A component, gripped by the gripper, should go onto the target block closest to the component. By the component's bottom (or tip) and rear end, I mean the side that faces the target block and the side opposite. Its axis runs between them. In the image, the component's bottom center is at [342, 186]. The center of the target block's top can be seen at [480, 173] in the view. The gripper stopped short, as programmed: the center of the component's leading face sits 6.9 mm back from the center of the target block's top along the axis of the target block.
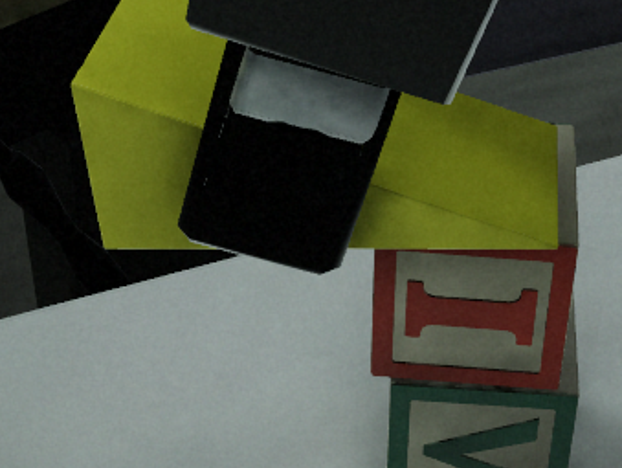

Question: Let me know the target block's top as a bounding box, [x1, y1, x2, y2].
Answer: [373, 108, 581, 248]
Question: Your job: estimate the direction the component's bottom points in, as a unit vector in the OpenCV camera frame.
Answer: [0.05, 0.86, 0.50]
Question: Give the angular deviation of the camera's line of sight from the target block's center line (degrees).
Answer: 52
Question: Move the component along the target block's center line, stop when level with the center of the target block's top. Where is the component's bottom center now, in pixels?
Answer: [342, 223]
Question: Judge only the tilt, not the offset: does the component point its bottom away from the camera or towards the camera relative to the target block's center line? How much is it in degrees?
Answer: 4 degrees towards
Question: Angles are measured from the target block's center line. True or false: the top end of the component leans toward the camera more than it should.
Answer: False
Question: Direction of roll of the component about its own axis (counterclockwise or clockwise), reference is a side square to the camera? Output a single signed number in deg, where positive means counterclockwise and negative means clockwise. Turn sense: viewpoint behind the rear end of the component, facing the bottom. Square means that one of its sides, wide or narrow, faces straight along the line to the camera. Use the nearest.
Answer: -12
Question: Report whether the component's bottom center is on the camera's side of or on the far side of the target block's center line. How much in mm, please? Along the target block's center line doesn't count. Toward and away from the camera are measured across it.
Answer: 13 mm to the camera's side
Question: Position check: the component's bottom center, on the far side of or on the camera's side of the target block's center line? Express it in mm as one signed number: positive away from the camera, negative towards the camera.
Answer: -13
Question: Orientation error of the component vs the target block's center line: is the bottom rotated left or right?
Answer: Right
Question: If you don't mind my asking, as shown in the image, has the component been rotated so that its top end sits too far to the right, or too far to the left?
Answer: Its top end sits 6° too far to the left.
